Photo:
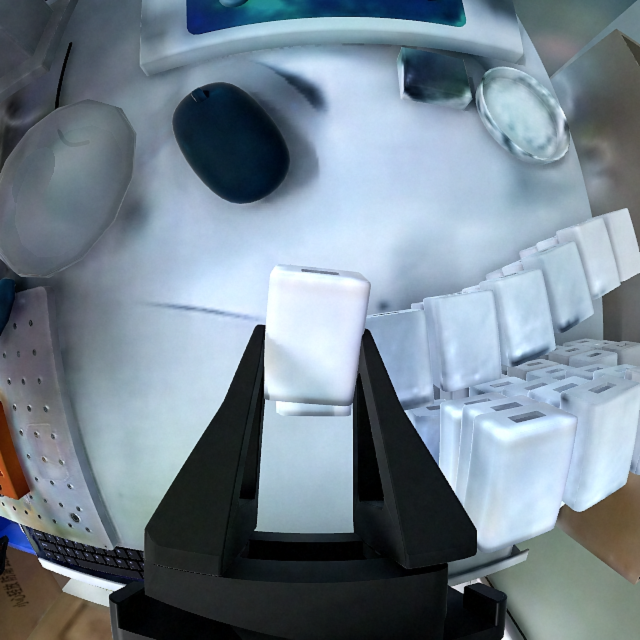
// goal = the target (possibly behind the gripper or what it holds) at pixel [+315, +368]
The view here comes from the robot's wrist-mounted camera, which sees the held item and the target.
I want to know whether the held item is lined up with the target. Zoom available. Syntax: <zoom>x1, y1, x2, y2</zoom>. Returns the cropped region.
<zoom>160, 190, 460, 490</zoom>
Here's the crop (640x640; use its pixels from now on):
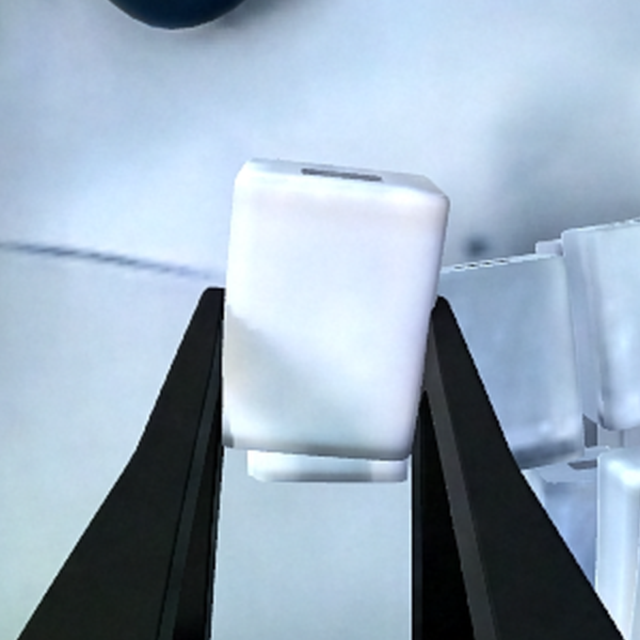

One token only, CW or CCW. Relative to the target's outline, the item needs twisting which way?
CCW
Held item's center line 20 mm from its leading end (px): (328, 326)

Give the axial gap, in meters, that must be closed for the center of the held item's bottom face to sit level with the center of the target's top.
Unclear when looking along the axis: probably 0.0020 to 0.0170 m. A look from the side would settle it.

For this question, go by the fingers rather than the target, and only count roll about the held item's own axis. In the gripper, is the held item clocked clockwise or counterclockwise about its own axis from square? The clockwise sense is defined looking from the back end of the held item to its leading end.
Clockwise
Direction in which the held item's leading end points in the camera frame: [-0.04, -0.32, 0.95]
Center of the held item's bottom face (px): (325, 285)

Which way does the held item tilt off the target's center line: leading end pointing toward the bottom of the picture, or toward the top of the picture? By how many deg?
Up, 16°

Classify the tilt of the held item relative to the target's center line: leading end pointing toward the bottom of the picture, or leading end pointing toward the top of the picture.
Up

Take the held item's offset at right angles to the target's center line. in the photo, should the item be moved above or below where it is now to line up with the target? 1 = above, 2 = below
2

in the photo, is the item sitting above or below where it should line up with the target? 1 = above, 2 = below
1
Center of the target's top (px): (330, 381)
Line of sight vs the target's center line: 12°

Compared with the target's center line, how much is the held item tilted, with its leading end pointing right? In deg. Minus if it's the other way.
-1
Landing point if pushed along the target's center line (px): (325, 281)
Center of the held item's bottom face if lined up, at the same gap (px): (331, 394)
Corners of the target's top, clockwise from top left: (253, 273), (405, 271), (404, 481), (259, 483)
